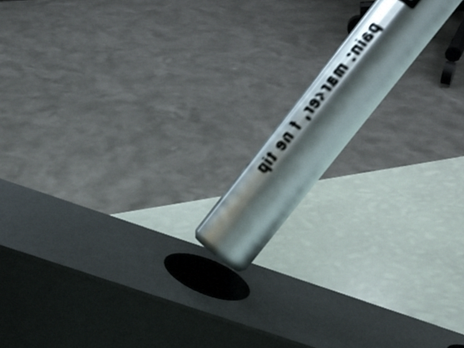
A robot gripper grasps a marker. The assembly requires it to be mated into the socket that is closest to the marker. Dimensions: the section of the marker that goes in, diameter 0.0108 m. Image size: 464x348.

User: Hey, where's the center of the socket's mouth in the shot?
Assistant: x=207, y=276

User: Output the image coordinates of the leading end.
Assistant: x=216, y=254

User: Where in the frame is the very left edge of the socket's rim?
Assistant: x=164, y=258

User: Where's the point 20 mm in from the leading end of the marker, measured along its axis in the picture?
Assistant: x=292, y=158

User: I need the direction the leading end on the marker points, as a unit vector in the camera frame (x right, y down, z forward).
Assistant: [-0.61, 0.77, 0.18]

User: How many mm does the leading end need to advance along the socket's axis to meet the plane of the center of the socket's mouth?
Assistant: 4.5 mm

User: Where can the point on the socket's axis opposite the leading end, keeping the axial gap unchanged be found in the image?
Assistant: x=216, y=253

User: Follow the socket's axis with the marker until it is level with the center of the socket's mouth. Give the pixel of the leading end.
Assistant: x=207, y=277

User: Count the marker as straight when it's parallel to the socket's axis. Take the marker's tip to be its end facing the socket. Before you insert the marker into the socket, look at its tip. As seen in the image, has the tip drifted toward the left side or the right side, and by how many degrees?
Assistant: The left side, 16 degrees

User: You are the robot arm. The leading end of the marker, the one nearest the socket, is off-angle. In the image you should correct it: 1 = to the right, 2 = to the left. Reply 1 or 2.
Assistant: 1

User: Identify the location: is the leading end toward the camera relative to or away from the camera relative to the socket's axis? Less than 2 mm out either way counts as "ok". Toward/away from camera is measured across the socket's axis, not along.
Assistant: ok

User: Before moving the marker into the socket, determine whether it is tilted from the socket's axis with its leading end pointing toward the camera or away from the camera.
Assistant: toward

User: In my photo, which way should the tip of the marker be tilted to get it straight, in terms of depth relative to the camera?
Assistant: Away from the camera
